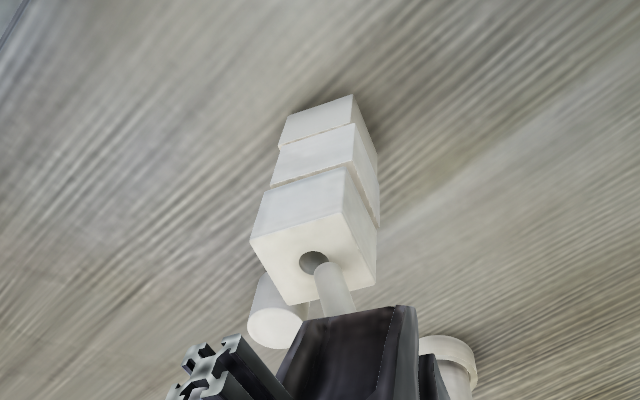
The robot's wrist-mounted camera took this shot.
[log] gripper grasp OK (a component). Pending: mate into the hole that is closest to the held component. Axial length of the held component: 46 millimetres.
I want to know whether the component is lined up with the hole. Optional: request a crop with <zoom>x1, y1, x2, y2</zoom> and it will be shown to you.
<zoom>250, 220, 380, 350</zoom>
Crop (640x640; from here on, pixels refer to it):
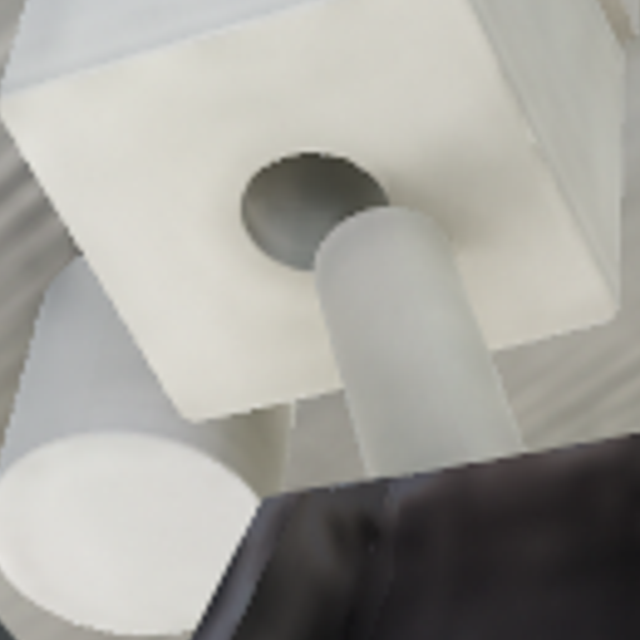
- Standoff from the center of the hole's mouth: 2.1 mm
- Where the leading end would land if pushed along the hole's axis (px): [384, 239]
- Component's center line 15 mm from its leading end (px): [430, 413]
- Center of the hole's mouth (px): [315, 214]
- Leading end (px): [381, 262]

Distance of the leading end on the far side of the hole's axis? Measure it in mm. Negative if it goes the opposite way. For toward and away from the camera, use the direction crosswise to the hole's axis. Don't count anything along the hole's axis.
1.3

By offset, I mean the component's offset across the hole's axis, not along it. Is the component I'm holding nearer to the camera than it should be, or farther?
It's farther than it should be.

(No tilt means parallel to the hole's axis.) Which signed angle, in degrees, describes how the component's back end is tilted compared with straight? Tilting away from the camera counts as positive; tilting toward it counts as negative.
-9.1°

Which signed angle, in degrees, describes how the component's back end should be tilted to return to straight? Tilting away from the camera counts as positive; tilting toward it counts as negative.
+9.1°
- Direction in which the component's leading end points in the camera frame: [-0.17, -0.44, 0.88]

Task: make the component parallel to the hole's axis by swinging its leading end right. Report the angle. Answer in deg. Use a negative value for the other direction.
14.1

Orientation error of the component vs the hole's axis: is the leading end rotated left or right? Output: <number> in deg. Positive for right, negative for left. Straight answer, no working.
-14.1
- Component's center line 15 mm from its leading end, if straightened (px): [360, 441]
